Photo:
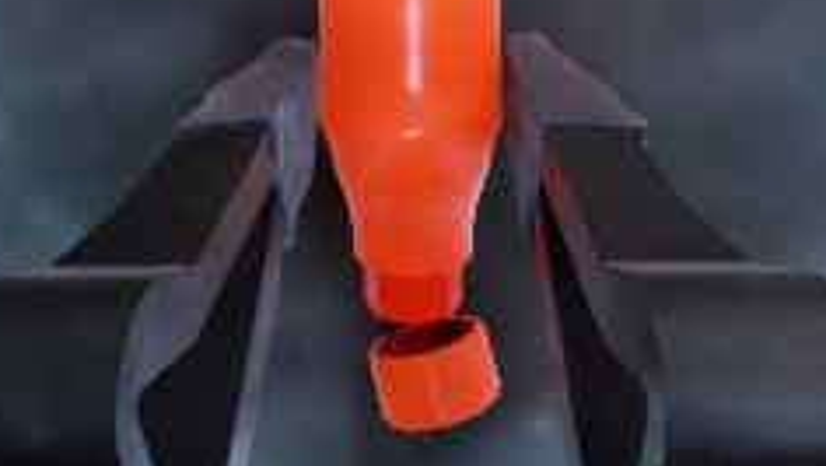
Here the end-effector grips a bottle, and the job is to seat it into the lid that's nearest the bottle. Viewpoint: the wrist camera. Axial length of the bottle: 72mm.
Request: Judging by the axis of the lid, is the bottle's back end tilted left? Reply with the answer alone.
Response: No
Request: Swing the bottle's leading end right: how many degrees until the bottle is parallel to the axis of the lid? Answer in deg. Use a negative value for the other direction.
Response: 12
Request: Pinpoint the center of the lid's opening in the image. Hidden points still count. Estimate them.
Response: (425, 336)
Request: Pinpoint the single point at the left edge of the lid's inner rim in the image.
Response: (376, 350)
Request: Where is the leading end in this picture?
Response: (414, 301)
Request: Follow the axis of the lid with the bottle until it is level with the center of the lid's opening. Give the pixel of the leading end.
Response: (425, 346)
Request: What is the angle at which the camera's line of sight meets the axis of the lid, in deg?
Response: 74
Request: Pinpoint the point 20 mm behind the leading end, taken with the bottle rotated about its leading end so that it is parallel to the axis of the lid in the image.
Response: (383, 183)
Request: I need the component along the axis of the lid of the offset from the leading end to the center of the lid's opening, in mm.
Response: 7.8
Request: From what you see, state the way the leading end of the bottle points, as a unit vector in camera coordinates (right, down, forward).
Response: [0.02, 0.97, 0.22]
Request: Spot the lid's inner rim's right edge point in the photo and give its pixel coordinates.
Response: (474, 323)
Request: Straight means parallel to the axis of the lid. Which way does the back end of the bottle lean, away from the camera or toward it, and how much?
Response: Toward the camera, 15 degrees.
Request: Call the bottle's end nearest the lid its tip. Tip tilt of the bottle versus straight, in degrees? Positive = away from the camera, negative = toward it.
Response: +15°
